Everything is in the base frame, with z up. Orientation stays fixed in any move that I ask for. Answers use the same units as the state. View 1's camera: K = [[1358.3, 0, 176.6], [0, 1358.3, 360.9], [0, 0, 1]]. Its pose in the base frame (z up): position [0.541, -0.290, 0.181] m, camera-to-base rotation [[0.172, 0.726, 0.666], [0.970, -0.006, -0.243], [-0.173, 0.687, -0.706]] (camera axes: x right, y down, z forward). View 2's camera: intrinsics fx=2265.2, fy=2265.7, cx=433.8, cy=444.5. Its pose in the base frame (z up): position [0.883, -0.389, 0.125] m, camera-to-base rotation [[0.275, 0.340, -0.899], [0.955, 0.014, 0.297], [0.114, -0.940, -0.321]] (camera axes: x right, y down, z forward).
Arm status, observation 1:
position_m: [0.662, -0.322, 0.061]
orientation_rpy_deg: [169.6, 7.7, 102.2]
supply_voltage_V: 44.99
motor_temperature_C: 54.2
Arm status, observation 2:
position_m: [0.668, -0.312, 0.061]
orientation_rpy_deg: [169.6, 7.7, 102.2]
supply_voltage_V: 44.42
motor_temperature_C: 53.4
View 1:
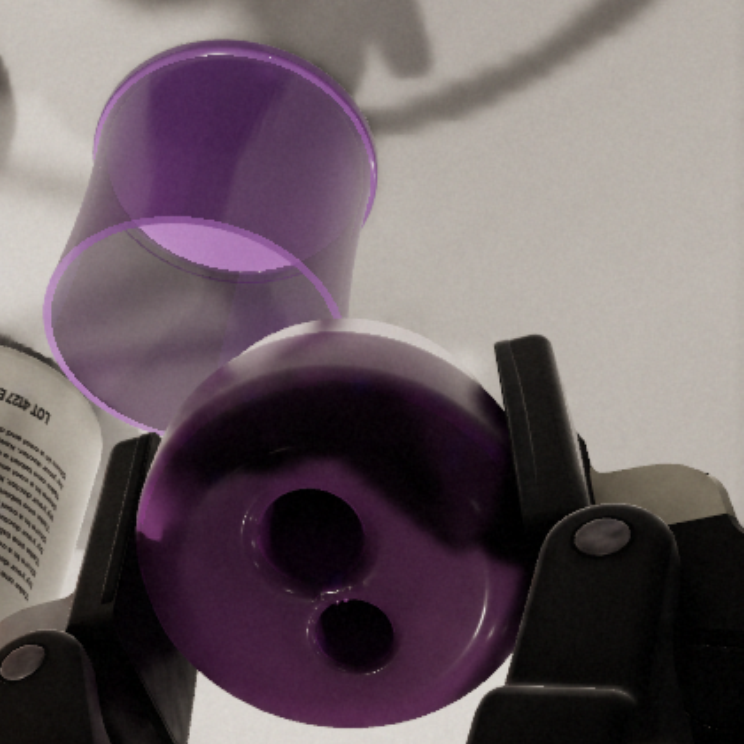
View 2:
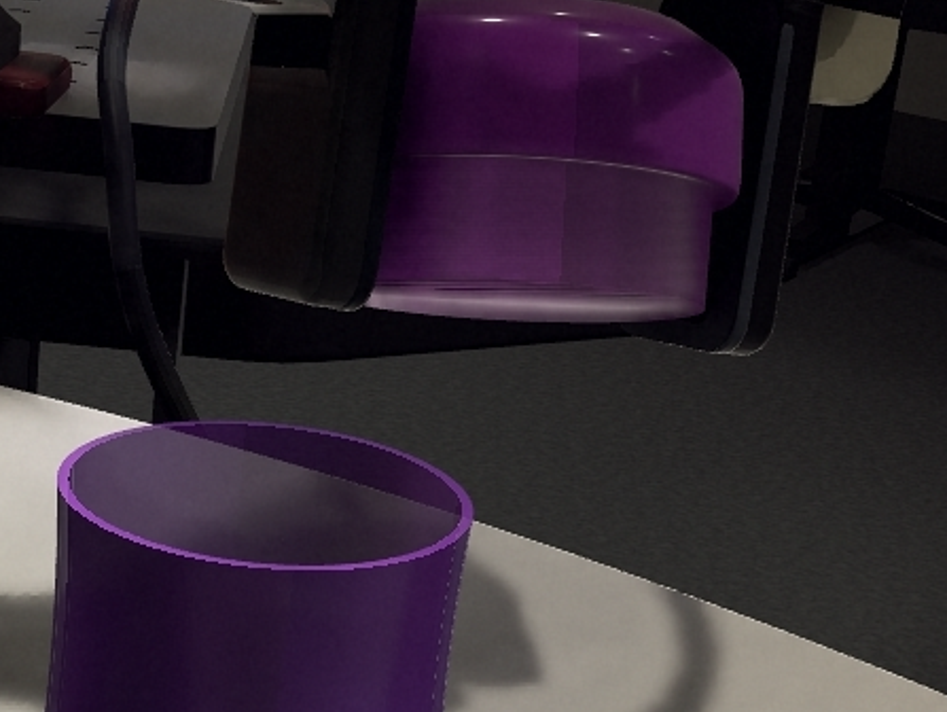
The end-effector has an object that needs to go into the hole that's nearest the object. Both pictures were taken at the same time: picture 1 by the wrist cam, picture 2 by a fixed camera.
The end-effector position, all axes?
[0.668, -0.312, 0.061]

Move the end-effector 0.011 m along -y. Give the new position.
[0.668, -0.323, 0.061]

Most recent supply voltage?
44.42 V
